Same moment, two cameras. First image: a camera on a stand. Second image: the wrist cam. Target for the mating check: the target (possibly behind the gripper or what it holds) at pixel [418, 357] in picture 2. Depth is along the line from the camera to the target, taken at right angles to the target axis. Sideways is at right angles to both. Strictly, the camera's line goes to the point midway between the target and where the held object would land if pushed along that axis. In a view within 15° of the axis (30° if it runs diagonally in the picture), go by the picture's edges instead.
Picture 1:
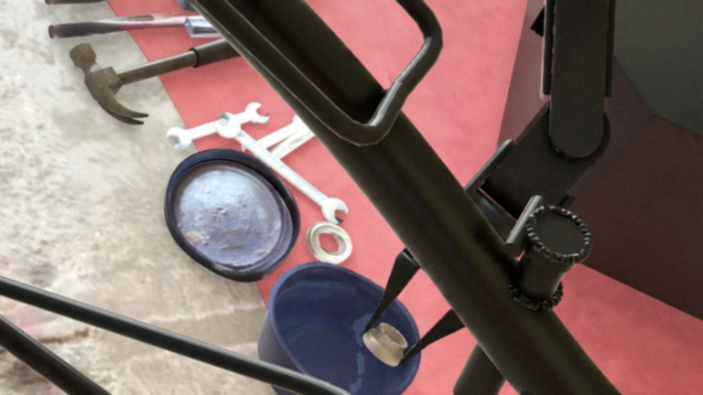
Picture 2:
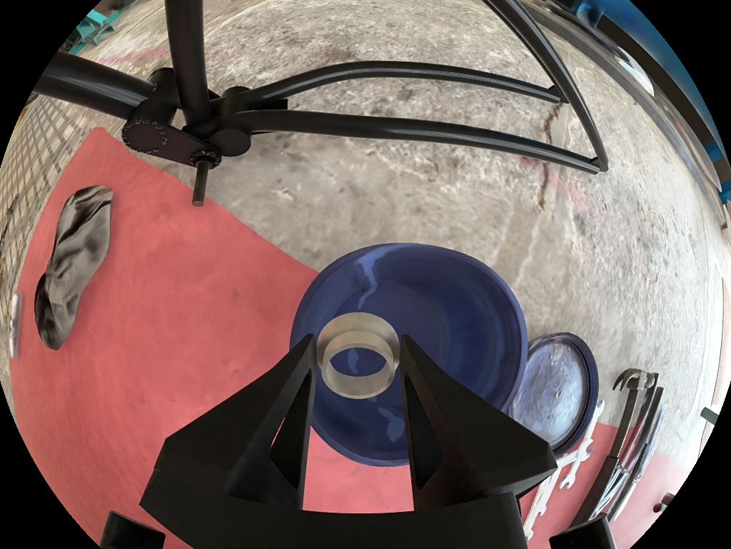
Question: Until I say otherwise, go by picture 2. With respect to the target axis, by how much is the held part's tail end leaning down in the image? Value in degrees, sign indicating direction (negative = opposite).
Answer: 30
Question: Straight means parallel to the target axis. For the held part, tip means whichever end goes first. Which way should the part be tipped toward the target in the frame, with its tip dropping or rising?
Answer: dropping
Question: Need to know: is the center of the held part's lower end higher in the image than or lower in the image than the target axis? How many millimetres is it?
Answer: higher, 8 mm
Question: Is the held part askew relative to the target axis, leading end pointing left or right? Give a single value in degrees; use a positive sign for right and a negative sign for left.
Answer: 1
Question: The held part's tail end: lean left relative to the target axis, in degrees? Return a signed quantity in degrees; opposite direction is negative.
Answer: 1
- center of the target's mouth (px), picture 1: (345, 331)
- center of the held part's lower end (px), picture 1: (380, 350)
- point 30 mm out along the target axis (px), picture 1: (359, 313)
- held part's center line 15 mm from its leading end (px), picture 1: (391, 337)
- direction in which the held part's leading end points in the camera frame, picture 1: [-0.62, 0.73, 0.29]
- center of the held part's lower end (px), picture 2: (358, 348)
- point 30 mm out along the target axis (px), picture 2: (434, 365)
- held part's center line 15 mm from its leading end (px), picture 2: (358, 368)
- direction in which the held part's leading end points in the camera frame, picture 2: [-0.02, -0.32, 0.95]
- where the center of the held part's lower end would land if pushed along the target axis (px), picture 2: (357, 345)
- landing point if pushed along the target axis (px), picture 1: (370, 362)
